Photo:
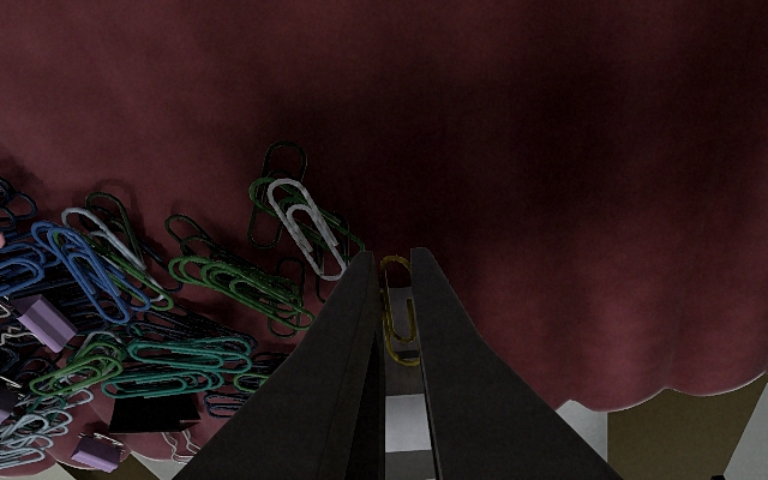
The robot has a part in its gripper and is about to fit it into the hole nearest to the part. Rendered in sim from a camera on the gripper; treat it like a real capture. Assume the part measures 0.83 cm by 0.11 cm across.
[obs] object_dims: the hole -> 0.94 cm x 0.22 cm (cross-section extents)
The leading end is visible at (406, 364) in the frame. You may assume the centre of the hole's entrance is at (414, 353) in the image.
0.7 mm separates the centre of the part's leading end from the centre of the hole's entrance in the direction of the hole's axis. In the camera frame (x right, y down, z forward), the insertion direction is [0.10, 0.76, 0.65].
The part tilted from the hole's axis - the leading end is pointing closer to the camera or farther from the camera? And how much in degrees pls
closer, 5 degrees
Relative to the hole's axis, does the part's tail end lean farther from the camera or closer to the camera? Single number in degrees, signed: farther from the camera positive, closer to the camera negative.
5
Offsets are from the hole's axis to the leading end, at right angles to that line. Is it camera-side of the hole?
Yes.
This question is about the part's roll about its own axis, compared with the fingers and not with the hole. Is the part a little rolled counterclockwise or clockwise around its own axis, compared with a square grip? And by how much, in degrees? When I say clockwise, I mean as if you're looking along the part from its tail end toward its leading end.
clockwise, 22 degrees
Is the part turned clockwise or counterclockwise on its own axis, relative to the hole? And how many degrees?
clockwise, 23 degrees
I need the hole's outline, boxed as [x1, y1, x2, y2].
[393, 348, 435, 359]
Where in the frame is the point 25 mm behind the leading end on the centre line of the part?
(395, 274)
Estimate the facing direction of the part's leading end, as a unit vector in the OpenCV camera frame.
[0.11, 0.81, 0.57]
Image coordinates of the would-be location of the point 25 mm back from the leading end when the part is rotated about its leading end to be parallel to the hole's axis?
(397, 282)
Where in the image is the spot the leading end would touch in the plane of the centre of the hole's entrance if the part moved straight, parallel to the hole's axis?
(407, 366)
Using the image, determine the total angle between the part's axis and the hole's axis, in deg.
5 degrees
